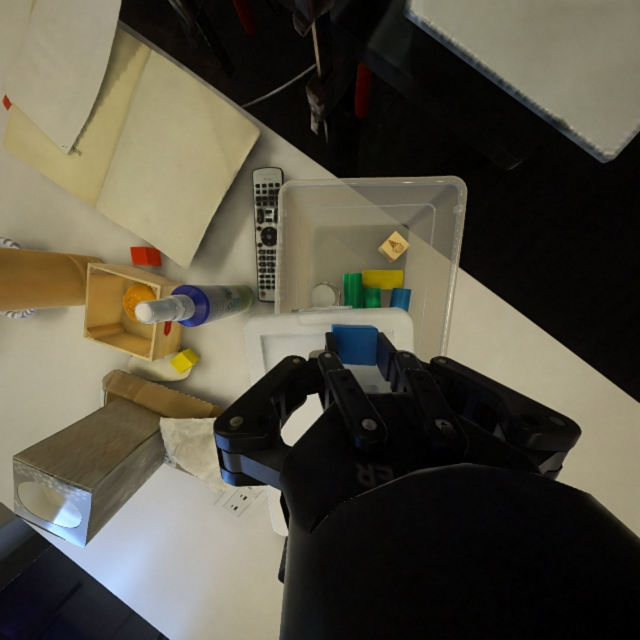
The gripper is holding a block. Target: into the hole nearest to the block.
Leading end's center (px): (351,361)
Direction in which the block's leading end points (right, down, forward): [-0.02, 0.99, 0.14]
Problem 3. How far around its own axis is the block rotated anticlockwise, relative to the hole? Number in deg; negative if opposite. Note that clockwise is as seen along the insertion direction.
-8
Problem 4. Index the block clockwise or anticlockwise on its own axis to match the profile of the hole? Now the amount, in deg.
Anticlockwise, 8 degrees
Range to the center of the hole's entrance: 18.5 cm
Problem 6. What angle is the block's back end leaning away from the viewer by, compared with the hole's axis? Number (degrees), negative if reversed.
2
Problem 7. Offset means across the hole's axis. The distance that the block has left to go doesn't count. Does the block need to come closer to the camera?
Yes.
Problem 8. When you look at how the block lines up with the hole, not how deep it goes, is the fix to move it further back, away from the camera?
No
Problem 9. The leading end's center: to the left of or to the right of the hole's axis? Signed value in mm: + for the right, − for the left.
-7
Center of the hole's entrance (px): (359,390)
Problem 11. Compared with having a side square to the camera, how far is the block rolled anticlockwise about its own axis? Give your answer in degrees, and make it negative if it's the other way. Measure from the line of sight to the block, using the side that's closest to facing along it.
4
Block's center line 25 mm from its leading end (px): (353,331)
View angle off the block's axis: 71 degrees
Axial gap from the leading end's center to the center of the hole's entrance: 22 mm
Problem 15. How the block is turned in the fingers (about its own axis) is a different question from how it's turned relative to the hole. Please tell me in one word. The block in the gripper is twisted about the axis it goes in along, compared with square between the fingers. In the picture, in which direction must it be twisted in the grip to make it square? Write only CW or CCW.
CCW
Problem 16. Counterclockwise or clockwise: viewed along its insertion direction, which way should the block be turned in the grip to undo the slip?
It should be turned counterclockwise in the grip.
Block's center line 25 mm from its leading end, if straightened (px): (353,332)
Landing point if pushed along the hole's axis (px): (350,386)
